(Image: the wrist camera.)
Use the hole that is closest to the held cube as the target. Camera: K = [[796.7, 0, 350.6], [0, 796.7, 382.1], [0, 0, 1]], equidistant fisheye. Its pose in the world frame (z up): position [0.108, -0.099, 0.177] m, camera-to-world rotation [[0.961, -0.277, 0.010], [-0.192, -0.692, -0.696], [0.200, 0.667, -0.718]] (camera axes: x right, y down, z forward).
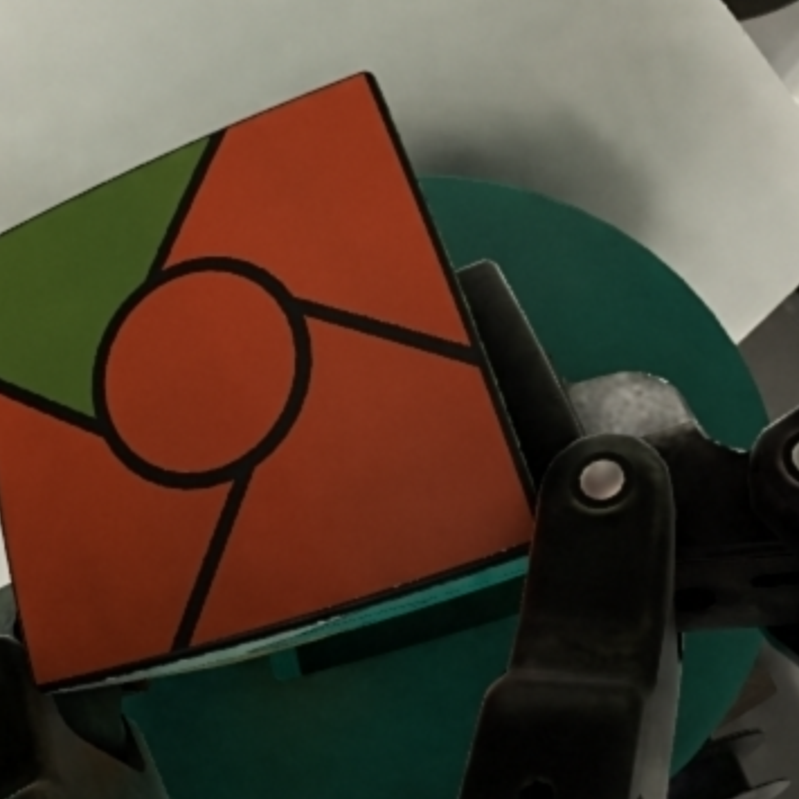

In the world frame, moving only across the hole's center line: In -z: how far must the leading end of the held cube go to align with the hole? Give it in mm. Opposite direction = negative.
-1.7
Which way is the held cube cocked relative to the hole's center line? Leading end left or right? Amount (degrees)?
Right, 9°
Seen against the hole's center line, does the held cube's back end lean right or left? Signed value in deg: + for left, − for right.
9
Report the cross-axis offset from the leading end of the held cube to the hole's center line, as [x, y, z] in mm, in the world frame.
[11.0, -0.6, 1.7]
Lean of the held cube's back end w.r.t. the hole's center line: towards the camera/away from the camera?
Towards
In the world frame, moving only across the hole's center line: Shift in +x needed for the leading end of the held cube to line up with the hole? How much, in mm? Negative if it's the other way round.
11.0
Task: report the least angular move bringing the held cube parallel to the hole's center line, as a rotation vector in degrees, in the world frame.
[-10, 3, -9]
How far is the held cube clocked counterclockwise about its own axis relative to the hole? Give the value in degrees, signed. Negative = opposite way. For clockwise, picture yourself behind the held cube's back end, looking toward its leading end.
0
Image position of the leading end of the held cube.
[334, 460]
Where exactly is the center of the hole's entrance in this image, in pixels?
[401, 473]
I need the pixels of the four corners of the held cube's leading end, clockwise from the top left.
[153, 368], [438, 258], [549, 565], [227, 664]
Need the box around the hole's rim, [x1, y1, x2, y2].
[211, 294, 620, 681]
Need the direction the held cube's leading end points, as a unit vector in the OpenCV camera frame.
[0.23, 0.26, 0.94]
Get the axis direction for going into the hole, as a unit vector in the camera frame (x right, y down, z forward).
[0.12, 0.46, 0.88]
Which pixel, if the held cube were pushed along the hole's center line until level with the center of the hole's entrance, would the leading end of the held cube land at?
[342, 481]
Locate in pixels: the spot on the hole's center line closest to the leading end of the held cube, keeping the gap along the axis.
[397, 451]
